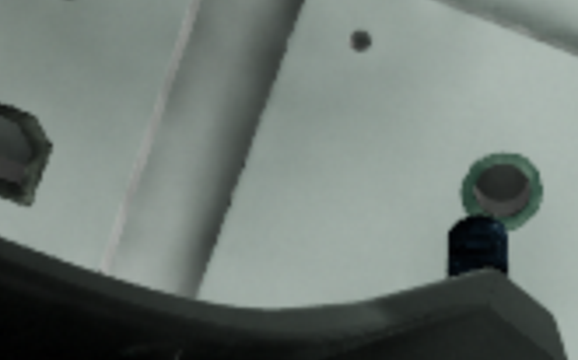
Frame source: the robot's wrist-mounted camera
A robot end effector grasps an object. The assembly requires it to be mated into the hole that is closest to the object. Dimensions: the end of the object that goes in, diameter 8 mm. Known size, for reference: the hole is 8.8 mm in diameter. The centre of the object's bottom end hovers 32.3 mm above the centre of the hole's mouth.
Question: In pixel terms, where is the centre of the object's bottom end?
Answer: (477, 236)
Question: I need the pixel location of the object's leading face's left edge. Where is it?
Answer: (447, 235)
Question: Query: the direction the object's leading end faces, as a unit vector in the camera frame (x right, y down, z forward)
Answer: [0.01, -0.63, 0.77]
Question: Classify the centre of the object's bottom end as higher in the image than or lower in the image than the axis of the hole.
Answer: Higher
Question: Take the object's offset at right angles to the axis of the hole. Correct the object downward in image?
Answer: Yes
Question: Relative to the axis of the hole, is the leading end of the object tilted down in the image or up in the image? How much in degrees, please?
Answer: Up, 25°
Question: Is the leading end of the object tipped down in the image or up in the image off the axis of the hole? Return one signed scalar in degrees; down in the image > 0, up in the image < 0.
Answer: -25
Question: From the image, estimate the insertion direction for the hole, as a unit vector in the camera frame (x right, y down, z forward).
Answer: [0.01, -0.25, 0.97]
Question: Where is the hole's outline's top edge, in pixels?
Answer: (502, 163)
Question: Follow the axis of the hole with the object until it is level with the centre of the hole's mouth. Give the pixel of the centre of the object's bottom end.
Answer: (476, 178)
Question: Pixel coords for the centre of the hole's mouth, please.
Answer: (502, 190)
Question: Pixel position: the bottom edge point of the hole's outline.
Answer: (502, 218)
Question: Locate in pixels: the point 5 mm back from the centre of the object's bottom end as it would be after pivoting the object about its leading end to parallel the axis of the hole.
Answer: (477, 246)
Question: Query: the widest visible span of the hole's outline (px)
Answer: 56 px
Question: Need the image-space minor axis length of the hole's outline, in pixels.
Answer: 54 px
